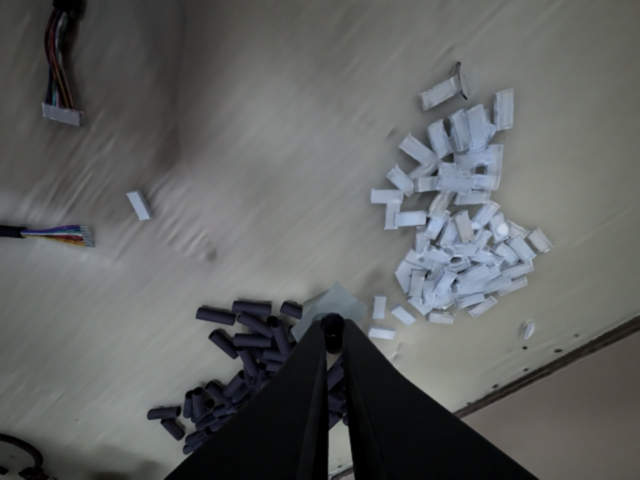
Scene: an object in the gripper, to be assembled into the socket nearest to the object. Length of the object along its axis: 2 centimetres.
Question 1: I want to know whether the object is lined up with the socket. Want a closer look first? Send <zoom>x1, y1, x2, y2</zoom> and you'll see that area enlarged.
<zoom>280, 290, 400, 410</zoom>
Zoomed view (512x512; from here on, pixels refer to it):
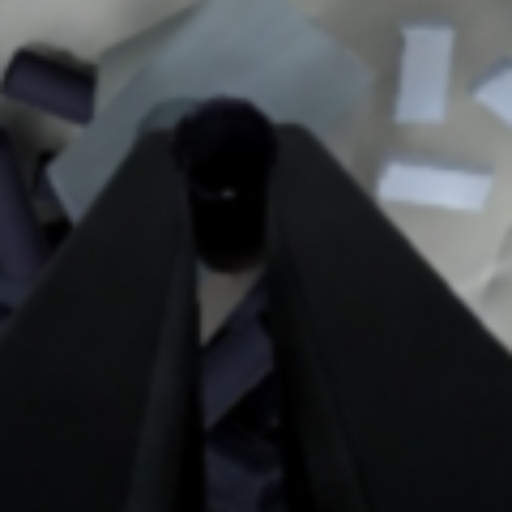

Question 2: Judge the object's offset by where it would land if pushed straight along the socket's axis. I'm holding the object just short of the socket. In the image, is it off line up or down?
down

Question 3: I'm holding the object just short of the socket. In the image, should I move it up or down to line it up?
up
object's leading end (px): [230, 228]
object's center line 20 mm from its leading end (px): [224, 149]
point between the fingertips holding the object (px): [228, 205]
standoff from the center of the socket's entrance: 8.4 mm
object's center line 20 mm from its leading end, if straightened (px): [230, 156]
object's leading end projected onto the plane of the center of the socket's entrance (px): [230, 251]
